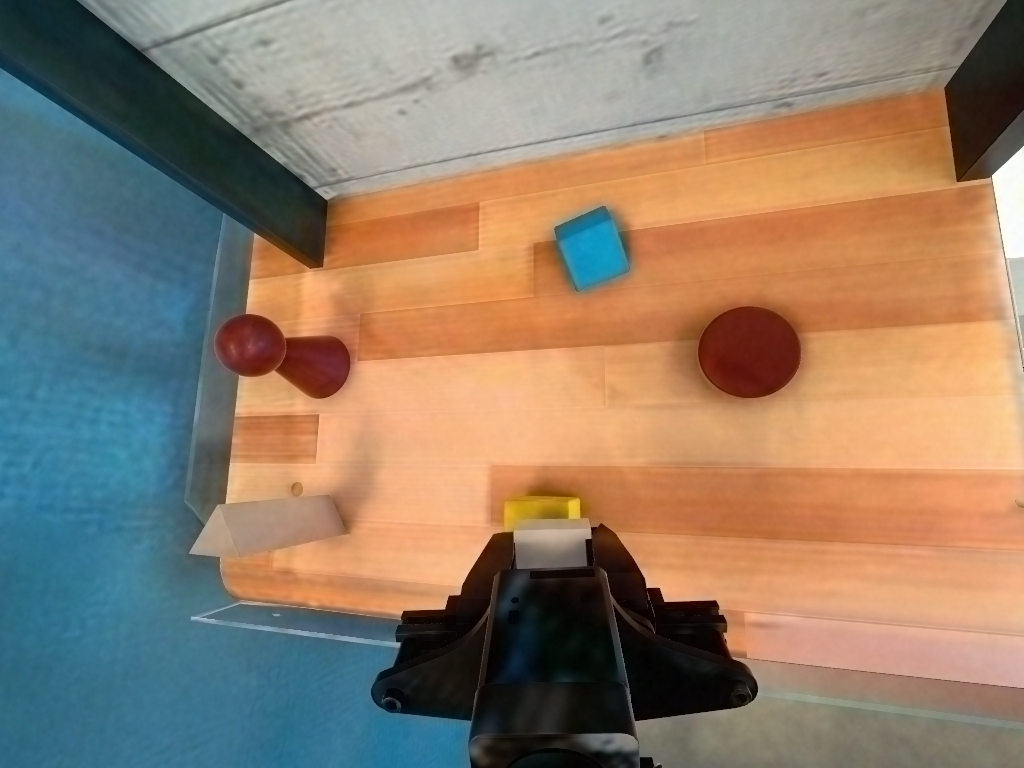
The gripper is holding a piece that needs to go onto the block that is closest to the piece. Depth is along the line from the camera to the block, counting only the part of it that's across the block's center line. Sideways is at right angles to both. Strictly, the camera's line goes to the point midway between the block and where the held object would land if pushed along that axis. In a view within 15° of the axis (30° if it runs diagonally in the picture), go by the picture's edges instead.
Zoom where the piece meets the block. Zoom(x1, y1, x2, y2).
zoom(450, 460, 650, 660)
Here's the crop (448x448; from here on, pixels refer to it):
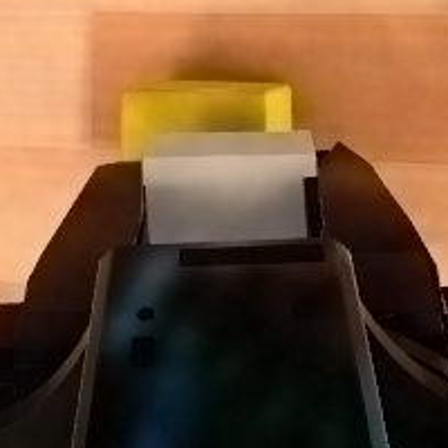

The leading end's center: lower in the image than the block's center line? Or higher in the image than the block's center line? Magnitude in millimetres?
lower, 10.5 mm

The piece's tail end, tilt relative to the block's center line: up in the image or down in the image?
down

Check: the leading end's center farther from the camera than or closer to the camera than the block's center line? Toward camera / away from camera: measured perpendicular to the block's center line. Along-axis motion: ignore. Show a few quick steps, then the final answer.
Leading end at (231, 213), block at (191, 167)
Gap along the axis ≈ 12.0 mm
Pushed straight on, it lands at (245, 202)
Its miss has a component of 29.8 px closer to the camera
Scale that way ≈ 5.08 px/mm
Offset = 29.8 / 5.08 = 5.9 mm
Answer: closer

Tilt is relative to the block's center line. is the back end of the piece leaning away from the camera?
no

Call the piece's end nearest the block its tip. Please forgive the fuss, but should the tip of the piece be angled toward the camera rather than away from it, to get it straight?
Yes
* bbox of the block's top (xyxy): [116, 86, 268, 254]
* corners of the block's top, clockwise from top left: (118, 86), (266, 91), (268, 254), (116, 243)
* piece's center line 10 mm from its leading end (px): (231, 233)
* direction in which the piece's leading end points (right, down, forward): [0.08, 0.00, 1.00]
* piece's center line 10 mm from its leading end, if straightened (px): (218, 222)
